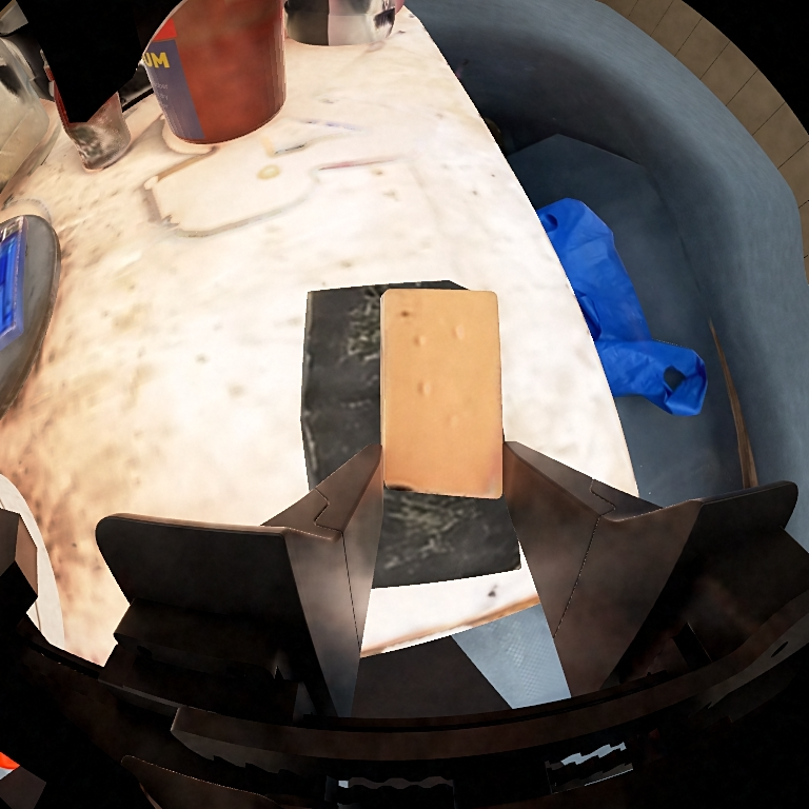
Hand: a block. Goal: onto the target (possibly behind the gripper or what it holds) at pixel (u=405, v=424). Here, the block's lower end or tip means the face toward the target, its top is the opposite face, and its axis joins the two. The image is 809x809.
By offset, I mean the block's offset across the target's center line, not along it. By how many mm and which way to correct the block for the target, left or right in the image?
7.8 mm left

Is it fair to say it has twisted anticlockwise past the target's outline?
No

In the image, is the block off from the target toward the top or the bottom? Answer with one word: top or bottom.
top

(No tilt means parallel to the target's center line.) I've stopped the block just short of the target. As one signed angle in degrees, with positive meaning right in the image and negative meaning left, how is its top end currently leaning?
-4°

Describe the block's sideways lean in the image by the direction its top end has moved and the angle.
Left, 4°

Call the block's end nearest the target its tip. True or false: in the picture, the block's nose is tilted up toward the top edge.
True

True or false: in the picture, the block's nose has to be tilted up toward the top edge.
False

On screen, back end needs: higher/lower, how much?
Higher, 9°
